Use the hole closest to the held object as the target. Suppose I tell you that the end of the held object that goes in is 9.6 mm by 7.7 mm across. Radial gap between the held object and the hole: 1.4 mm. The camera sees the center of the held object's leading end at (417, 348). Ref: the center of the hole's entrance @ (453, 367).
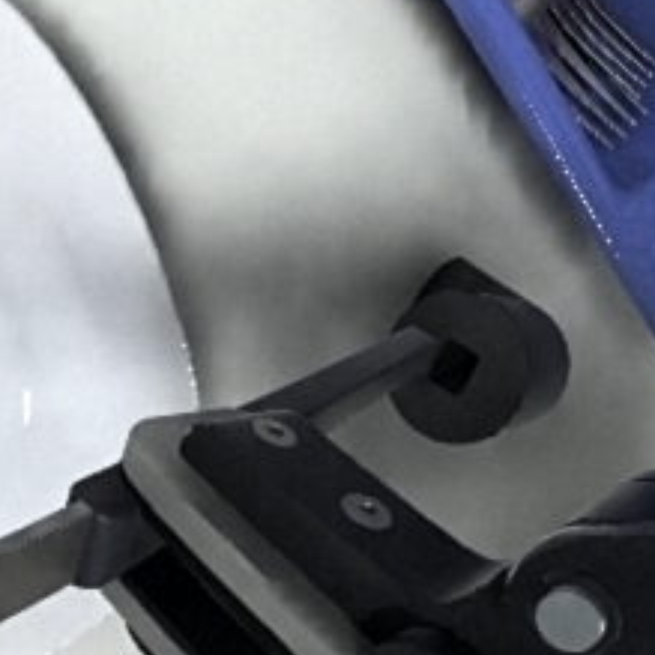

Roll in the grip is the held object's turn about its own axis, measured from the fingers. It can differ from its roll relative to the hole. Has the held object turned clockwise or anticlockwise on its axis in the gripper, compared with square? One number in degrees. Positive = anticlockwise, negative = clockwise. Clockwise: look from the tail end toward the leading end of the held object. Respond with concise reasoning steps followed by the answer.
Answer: Across its leading end, its midline runs from (403, 340) to (431, 356)
Square in the fingers, that would run from (403, 340) to (431, 355)
So it's rolled about 1° clockwise
Answer: -1
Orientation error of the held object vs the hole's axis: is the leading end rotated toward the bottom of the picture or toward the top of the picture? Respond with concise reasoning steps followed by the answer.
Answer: Leading end at (417, 348)
50 mm back along its center line: (324, 402)
If it were straight, that would be at (305, 347)
The difference has a component of 55.0 px toward the bottom of the picture
At about 5.69 px/mm, that's 55.0 / 5.69 = 9.7 mm
Its tail end leans asin(9.7 / 50) = 11° that way, so its leading end points toward the top of the picture
Answer: Up
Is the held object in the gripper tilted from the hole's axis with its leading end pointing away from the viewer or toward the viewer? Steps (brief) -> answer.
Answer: Leading end at (417, 348)
50 mm back along its center line: (324, 402)
If it were straight, that would be at (305, 347)
The difference has a component of 14.4 px toward the viewer
At about 4.9 px/mm, that's 14.4 / 4.9 = 2.9 mm
Its tail end leans asin(2.9 / 50) = 3° that way, so its leading end points away from the viewer
Answer: Away
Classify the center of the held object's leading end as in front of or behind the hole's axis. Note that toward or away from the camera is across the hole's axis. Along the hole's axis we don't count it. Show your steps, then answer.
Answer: Leading end at (417, 348), hole at (453, 367)
Gap along the axis ≈ 18.9 mm
Pushed straight in, it lands at (447, 347)
Its miss has a component of 5.4 px away from the viewer
Scale that way ≈ 3.69 px/mm
Offset = 5.4 / 3.69 = 1.5 mm
Answer: Behind
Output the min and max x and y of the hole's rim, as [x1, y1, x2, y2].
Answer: [425, 336, 482, 399]
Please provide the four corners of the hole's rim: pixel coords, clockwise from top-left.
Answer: (448, 336), (482, 356), (459, 399), (425, 377)
